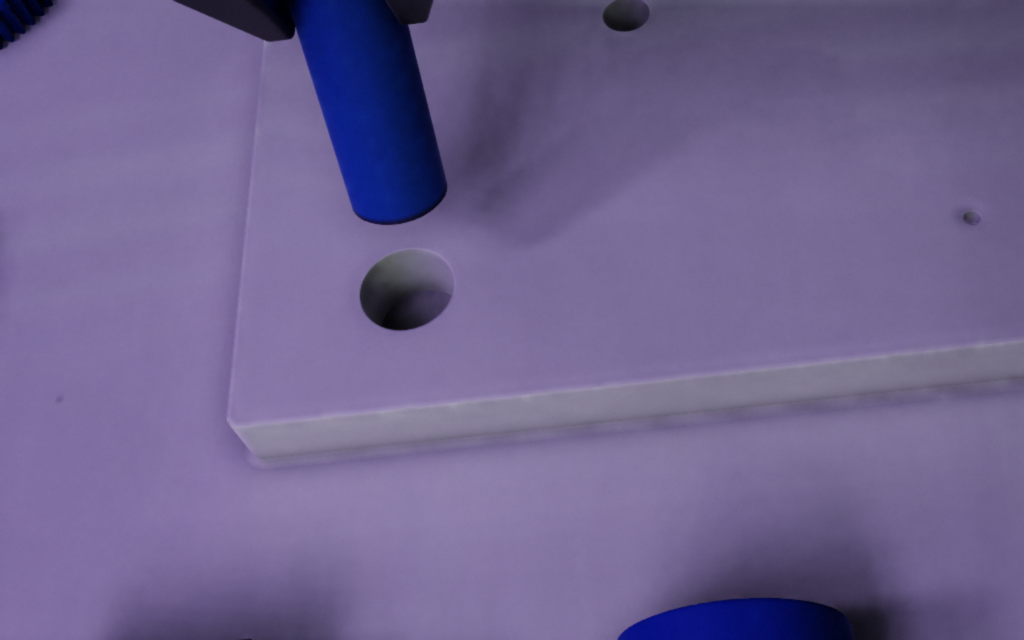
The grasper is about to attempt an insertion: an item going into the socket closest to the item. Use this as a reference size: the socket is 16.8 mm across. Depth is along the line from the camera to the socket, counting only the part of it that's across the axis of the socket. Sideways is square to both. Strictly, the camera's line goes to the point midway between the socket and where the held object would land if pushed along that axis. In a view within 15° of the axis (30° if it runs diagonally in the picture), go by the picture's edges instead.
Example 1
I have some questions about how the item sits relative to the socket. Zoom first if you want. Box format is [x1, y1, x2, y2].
[180, 0, 700, 520]
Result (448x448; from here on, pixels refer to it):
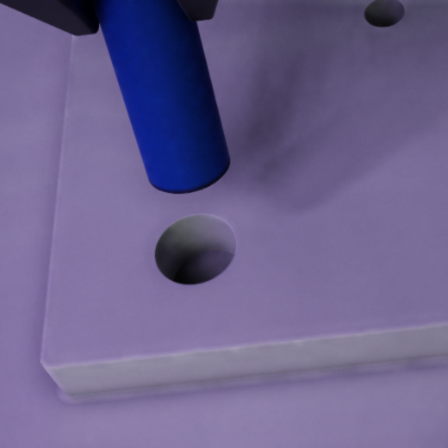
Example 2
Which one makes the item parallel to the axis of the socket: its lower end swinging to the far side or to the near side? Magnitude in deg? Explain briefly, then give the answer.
Lower end at (189, 169)
30 mm back along its center line: (150, 30)
If it were straight, that would be at (146, 61)
The difference has a component of 33.1 px to the far side
At about 4.15 px/mm, that's 33.1 / 4.15 = 8.0 mm
Its top leans asin(8.0 / 30) = 15° that way, so its lower end points to the near side
Final answer: Far side, 15°
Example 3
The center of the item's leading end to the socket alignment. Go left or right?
Left
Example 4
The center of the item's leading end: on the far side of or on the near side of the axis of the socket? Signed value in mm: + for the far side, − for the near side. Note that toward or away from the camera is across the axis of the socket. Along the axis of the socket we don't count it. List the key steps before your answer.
Lower end at (189, 169), socket at (195, 248)
Gap along the axis ≈ 18.6 mm
Pushed straight in, it lands at (211, 223)
Its miss has a component of 16.8 px to the far side
Scale that way ≈ 3.93 px/mm
Offset = 16.8 / 3.93 = 4.3 mm
Final answer: 4.3
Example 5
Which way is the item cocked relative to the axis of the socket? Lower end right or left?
Left
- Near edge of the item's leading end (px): (200, 191)
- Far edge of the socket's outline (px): (182, 217)
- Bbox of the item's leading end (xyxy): [148, 144, 230, 195]
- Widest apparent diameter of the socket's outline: 83 px
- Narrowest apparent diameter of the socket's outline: 66 px
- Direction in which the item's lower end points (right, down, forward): [0.16, 0.74, 0.66]
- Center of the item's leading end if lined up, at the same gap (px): (172, 195)
